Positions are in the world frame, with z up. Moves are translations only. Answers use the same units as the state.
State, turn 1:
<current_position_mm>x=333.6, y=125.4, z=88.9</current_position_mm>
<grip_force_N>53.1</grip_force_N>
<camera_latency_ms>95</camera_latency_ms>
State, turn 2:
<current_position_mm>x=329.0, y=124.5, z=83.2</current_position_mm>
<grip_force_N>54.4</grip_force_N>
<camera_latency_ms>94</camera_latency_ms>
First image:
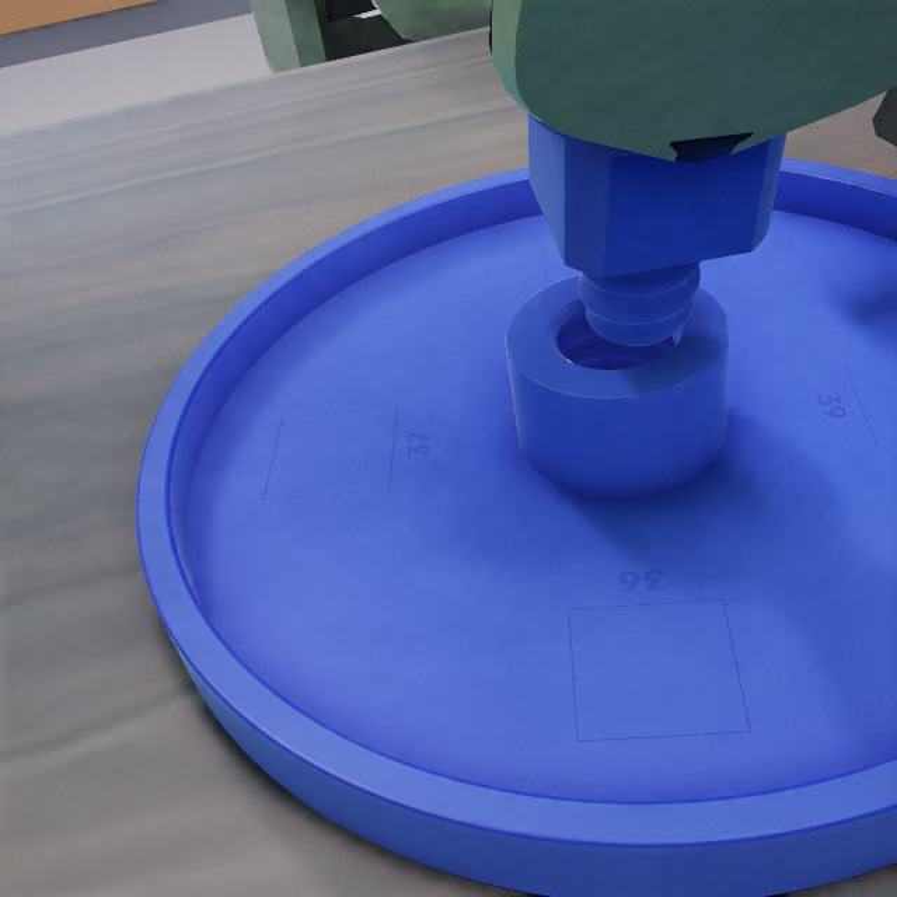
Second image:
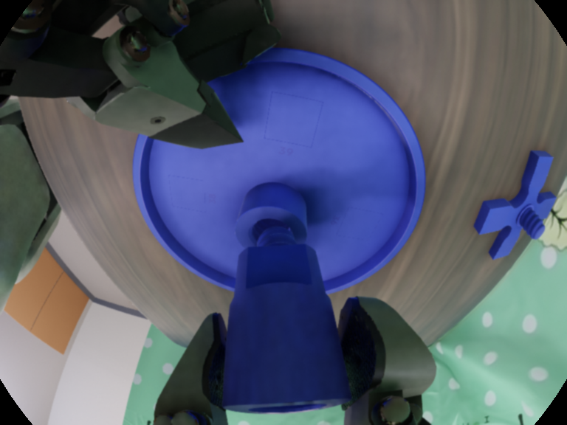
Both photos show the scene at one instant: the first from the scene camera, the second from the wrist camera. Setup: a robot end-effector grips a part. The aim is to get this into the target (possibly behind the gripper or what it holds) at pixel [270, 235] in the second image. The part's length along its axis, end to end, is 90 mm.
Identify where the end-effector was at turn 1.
x=333.6, y=125.4, z=88.9
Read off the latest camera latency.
94 ms
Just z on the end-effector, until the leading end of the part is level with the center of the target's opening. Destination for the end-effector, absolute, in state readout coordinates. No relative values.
x=329.0, y=124.5, z=79.4
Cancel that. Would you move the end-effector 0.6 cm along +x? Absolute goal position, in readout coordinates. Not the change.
x=335.0, y=124.5, z=83.2
